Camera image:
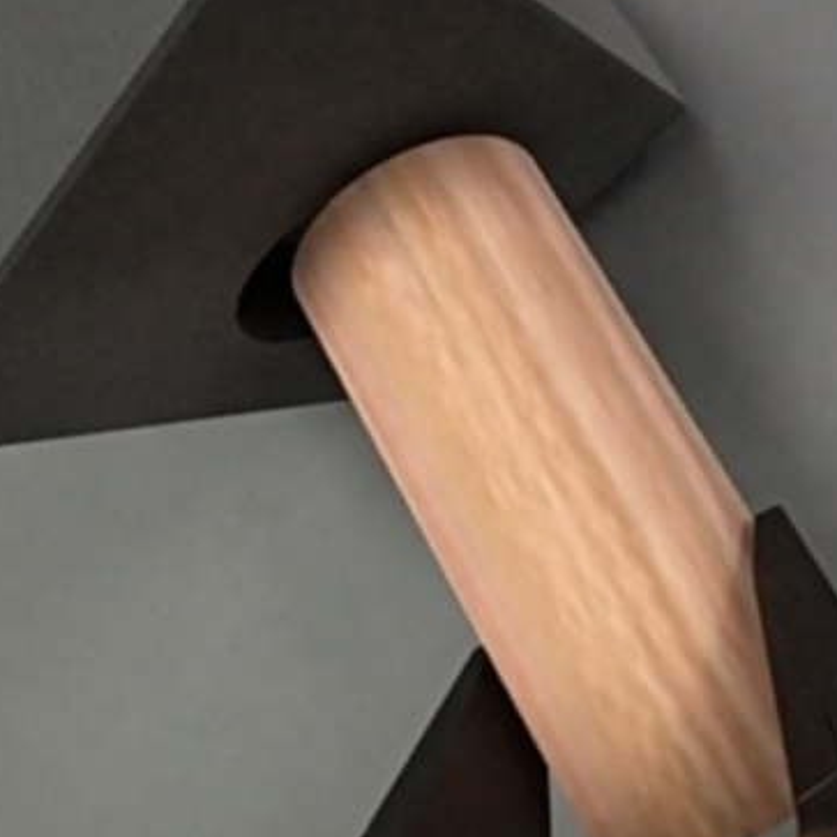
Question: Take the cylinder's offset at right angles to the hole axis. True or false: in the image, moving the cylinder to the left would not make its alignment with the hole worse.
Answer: True
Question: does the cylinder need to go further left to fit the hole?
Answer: yes
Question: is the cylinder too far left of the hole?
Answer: no
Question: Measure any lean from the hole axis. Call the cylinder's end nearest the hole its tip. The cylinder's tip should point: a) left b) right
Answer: a
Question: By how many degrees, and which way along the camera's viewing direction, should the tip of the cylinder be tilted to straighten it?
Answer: 7.3° toward the camera
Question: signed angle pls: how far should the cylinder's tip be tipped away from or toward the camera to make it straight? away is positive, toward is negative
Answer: -7.3°
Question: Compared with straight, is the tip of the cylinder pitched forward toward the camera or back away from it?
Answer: The tip is pitched back away from the camera.
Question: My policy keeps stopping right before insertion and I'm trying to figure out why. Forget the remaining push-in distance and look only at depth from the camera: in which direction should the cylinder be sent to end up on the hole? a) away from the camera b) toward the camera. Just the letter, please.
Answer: a
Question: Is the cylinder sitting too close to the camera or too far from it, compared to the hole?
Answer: Too close
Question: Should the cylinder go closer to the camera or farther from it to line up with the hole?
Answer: Farther
